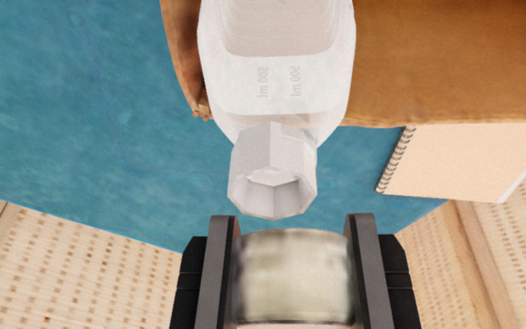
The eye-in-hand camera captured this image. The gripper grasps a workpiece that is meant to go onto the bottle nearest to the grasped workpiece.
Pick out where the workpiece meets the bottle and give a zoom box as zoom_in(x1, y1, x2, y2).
zoom_in(180, 59, 450, 329)
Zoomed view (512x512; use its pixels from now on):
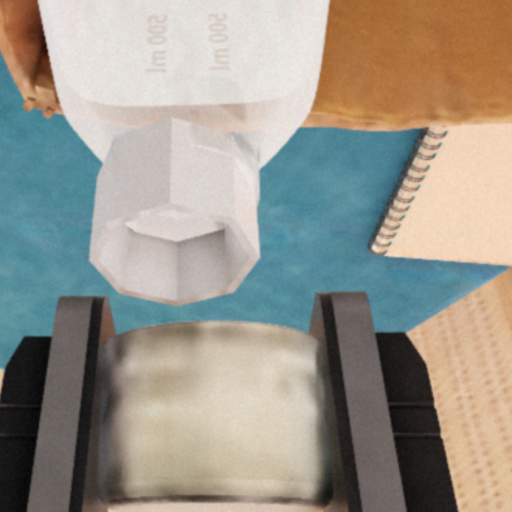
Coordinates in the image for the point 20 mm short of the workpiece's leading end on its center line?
(214, 499)
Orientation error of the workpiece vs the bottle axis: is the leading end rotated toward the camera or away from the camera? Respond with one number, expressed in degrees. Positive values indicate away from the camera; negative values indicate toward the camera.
-15.9
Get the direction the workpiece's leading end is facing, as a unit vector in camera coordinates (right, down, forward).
[0.01, -0.90, 0.43]
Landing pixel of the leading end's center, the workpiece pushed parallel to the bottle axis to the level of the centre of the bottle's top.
(208, 269)
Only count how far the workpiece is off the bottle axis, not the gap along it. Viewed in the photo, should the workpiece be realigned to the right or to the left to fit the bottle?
Left
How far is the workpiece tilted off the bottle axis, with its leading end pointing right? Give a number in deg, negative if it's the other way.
0.0
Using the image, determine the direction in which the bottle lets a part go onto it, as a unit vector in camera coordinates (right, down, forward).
[0.02, -0.75, 0.66]
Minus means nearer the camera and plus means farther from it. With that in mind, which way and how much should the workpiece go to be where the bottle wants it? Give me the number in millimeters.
-2.9 mm
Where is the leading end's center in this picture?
(211, 351)
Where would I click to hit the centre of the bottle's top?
(174, 258)
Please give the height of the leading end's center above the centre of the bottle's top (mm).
14.7 mm
